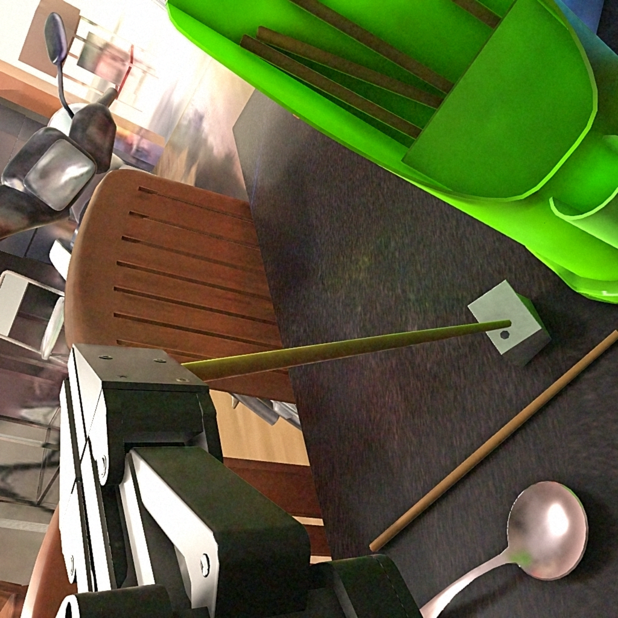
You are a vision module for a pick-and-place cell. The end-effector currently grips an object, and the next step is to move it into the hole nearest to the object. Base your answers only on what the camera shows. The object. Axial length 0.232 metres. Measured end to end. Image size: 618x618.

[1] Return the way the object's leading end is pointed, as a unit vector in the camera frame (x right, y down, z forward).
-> [0.71, -0.06, 0.70]

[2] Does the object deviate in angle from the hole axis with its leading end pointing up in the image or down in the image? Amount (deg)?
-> up, 14°

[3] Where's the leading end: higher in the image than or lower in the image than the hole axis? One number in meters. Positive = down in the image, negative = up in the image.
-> -0.0008

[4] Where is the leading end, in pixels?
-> [507, 323]

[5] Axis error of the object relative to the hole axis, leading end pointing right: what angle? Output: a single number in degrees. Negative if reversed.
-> 18

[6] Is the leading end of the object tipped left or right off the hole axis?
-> right

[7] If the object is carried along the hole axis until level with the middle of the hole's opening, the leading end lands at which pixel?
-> [516, 332]

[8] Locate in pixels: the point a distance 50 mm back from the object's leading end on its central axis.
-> [460, 330]

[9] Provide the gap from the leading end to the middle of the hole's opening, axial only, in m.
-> 0.0243 m

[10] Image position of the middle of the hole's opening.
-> [504, 334]
